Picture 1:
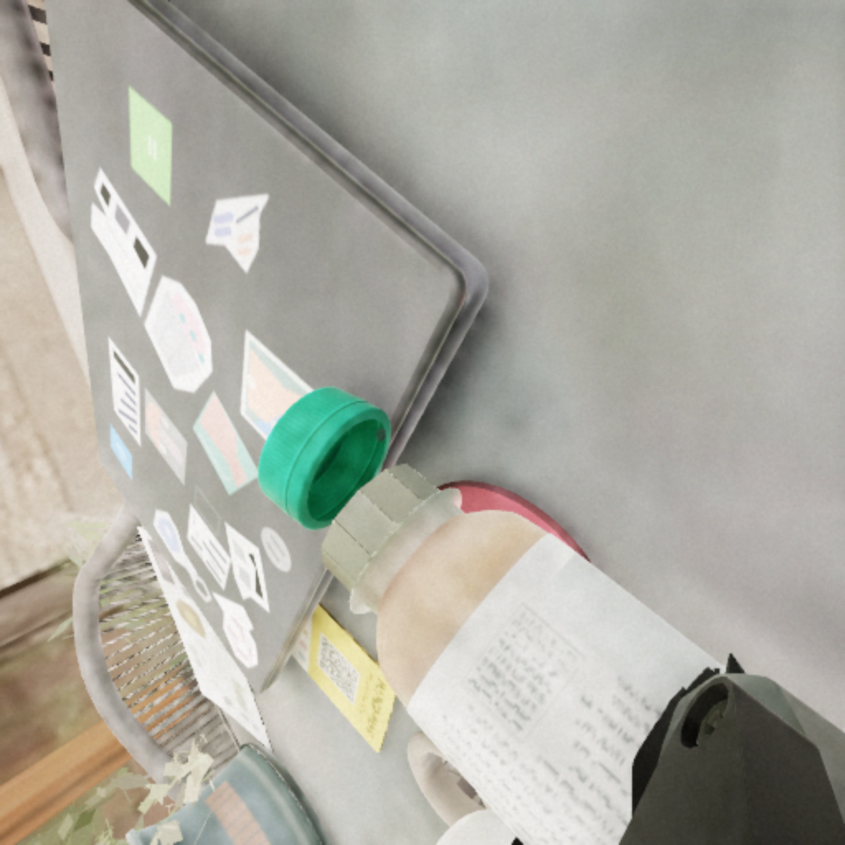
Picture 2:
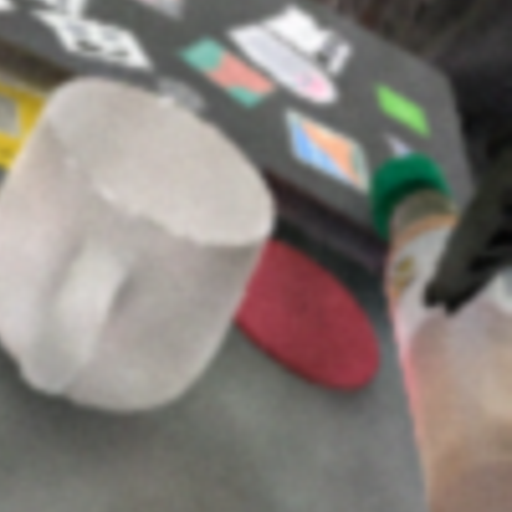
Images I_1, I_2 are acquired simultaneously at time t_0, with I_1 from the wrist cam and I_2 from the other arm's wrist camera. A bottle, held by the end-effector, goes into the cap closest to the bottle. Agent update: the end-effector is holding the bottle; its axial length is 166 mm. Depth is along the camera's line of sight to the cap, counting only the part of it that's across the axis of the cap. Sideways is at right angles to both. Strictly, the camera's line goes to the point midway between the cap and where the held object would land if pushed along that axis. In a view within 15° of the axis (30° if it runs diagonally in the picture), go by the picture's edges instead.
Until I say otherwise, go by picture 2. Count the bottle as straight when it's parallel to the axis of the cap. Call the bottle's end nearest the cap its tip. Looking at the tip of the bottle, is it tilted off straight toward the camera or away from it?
Away
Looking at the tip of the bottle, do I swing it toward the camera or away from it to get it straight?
Toward
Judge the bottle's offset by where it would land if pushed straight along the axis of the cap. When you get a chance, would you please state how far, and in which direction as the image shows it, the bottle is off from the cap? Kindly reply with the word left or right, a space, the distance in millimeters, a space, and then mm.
right 4.6 mm
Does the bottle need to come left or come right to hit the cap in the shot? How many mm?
Left, 4.6 mm
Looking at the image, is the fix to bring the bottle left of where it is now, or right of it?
The fix is to bring it left.
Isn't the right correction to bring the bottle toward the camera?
No
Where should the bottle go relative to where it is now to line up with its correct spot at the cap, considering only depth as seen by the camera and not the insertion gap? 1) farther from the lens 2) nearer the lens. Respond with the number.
1
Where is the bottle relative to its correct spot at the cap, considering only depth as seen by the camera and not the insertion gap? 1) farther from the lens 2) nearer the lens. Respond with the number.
2
